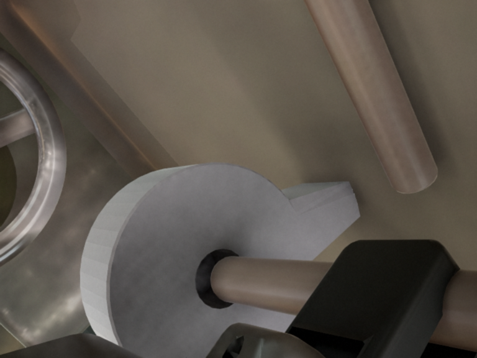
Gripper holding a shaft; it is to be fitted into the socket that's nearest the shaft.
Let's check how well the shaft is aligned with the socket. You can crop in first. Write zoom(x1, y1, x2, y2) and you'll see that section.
zoom(170, 208, 320, 358)
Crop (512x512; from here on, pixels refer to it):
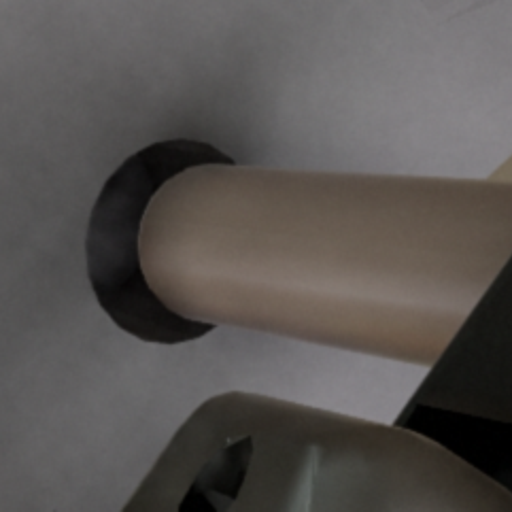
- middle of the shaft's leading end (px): (200, 241)
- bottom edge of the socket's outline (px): (151, 343)
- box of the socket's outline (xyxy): [85, 138, 261, 343]
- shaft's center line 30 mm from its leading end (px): (438, 271)
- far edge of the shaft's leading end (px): (262, 256)
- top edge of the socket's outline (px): (200, 140)
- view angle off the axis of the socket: 30.9 degrees
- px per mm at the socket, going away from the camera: 10.9
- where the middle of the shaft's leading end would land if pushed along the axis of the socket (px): (198, 240)
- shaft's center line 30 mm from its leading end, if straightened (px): (435, 299)
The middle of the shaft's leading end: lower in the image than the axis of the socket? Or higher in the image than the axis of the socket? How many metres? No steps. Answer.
higher, 0.0004 m
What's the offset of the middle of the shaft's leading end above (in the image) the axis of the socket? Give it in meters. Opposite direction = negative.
0.0004
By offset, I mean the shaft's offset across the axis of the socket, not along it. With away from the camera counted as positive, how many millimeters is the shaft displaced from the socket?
1.9 mm
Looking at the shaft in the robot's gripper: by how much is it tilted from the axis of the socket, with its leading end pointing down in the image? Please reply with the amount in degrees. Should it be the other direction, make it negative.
3.3
